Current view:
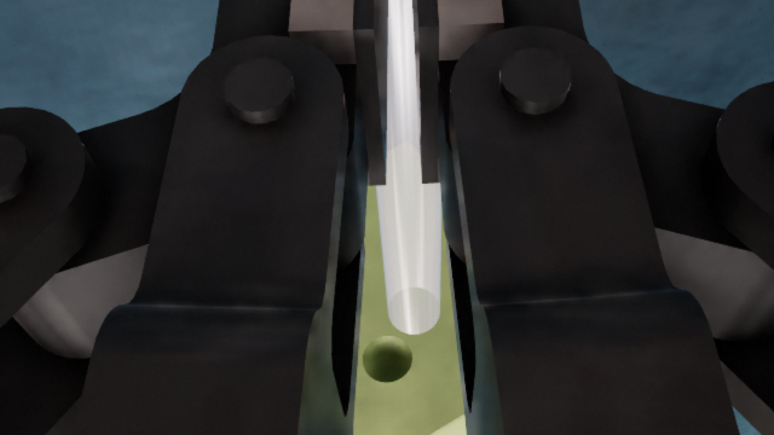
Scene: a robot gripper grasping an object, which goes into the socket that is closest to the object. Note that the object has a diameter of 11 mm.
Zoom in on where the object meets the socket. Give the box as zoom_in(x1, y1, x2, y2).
zoom_in(290, 190, 500, 400)
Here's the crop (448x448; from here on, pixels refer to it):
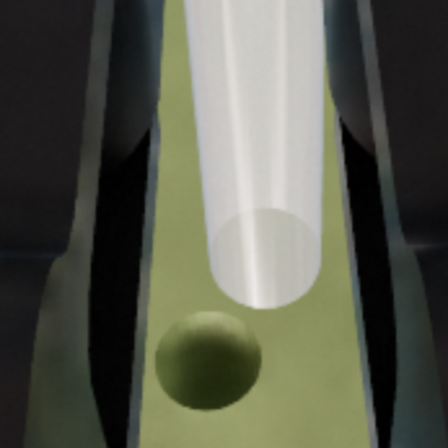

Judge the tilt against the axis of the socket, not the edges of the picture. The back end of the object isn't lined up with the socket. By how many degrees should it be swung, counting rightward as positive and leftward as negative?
-3°

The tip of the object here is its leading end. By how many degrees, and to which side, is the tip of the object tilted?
3° to the left

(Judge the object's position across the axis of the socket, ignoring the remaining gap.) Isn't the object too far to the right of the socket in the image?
Yes

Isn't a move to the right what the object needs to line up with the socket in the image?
No

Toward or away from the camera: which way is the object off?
Toward the camera

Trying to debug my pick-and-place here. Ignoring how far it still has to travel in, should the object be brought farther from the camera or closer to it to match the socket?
Farther

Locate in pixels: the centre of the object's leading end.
[265, 257]

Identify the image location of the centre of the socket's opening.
[207, 360]

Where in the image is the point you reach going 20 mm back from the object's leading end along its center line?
[261, 161]

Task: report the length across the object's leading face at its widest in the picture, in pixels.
112 px

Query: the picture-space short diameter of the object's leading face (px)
100 px

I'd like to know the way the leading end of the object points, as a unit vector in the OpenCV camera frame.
[0.04, 0.52, 0.85]

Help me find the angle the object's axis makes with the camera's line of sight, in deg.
26°

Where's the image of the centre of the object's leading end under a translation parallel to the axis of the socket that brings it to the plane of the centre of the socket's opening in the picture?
[283, 362]

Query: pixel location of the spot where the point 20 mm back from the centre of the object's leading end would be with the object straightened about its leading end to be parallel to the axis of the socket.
[248, 161]
